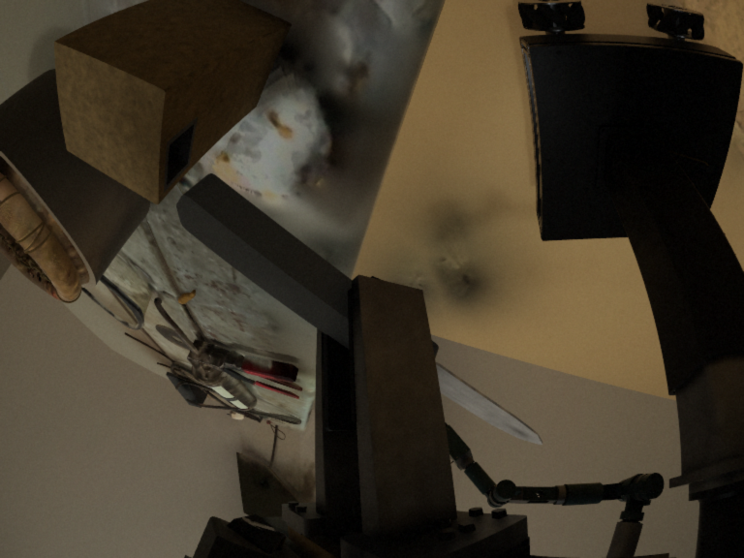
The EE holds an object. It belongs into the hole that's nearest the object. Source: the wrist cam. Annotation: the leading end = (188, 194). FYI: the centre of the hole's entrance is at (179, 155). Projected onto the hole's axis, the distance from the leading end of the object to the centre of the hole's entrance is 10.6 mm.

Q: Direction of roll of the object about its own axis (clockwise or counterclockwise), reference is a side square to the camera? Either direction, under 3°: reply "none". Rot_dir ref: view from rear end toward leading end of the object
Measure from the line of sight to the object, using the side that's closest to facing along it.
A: Clockwise
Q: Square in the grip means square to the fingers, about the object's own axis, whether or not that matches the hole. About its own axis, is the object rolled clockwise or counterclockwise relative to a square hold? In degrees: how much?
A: Counterclockwise, 2°
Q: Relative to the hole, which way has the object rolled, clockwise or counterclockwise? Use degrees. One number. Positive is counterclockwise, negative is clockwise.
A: 1
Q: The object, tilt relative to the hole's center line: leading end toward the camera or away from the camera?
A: Away
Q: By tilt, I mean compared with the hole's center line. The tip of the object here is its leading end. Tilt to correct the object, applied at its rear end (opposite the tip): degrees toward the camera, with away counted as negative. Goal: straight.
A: -6°
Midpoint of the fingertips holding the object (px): (367, 304)
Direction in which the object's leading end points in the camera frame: [-0.78, -0.59, -0.20]
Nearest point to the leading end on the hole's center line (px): (204, 168)
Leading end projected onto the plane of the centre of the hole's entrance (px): (164, 180)
